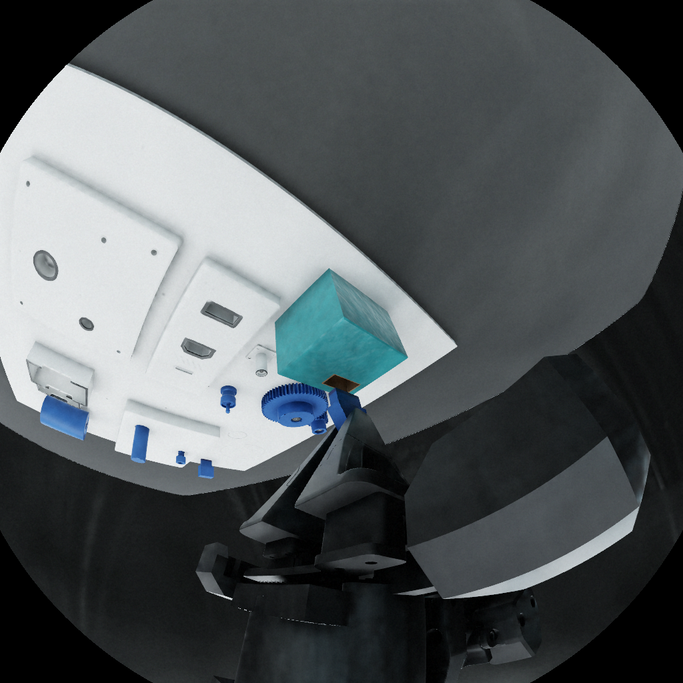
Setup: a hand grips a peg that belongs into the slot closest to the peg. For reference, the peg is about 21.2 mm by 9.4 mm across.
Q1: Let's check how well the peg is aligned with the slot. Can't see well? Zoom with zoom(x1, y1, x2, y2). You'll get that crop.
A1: zoom(270, 340, 370, 440)
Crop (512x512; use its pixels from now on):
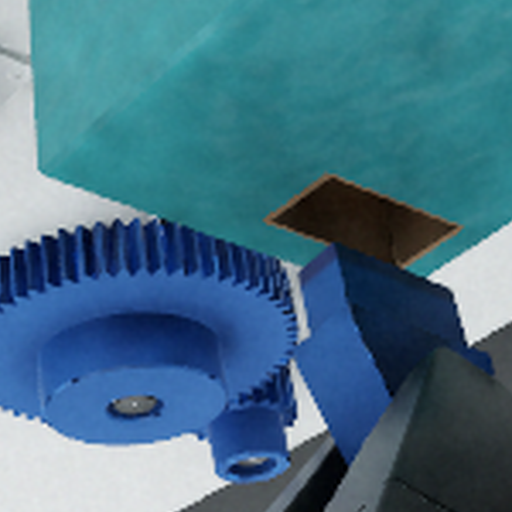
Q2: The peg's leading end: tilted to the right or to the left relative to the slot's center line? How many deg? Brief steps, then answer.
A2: Leading end at (376, 281)
10 mm back along its center line: (393, 353)
If it were straight, that would be at (395, 358)
The difference has a component of 0.1 px to the left
At about 9.16 px/mm, that's 0.1 / 9.16 = 0.0 mm
Its tail end leans asin(0.0 / 10) = 0° that way
So: 0°
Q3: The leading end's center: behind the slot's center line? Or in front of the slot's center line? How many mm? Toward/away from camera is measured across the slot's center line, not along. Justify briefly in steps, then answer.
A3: Leading end at (376, 281), slot at (366, 224)
Gap along the axis ≈ 9.7 mm
Pushed straight in, it lands at (359, 210)
Its miss has a component of 15.3 px toward the viewer
Scale that way ≈ 4.38 px/mm
Offset = 15.3 / 4.38 = 3.5 mm
So: 3.5 mm in front
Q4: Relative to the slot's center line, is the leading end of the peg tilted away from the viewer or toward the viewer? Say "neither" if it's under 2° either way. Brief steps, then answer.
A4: Leading end at (376, 281)
10 mm back along its center line: (393, 353)
If it were straight, that would be at (395, 358)
The difference has a component of 4.8 px toward the viewer
At about 3.89 px/mm, that's 4.8 / 3.89 = 1.2 mm
Its tail end leans asin(1.2 / 10) = 7° that way, so its leading end points away from the viewer
So: away
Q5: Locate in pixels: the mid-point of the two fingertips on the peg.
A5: (425, 395)
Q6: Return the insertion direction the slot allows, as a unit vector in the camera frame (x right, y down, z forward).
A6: [-0.20, -0.74, 0.64]
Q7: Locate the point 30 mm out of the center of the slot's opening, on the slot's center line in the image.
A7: (421, 453)
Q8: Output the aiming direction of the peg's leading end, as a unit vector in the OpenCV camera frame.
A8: [-0.18, -0.66, 0.73]
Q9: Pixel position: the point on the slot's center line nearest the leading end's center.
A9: (383, 294)
